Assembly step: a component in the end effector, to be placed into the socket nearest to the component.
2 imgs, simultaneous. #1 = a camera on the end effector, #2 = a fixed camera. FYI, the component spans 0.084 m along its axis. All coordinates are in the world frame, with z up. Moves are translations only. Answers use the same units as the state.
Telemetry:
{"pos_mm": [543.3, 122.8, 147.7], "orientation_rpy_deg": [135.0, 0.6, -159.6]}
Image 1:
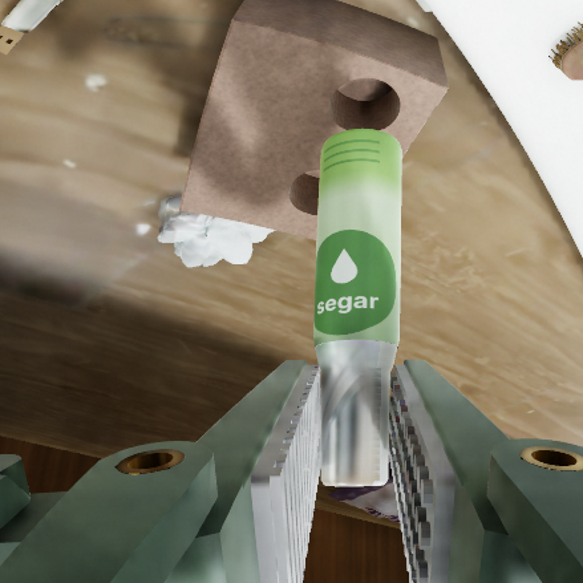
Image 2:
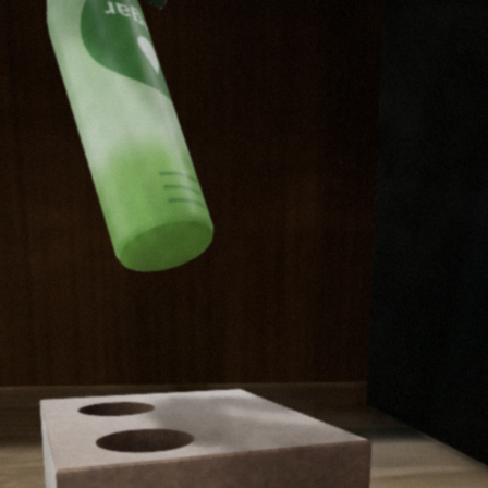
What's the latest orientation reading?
[135.0, 0.6, -159.6]
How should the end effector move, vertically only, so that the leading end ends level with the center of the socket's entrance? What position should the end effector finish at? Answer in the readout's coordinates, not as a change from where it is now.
[543.3, 122.8, 109.4]
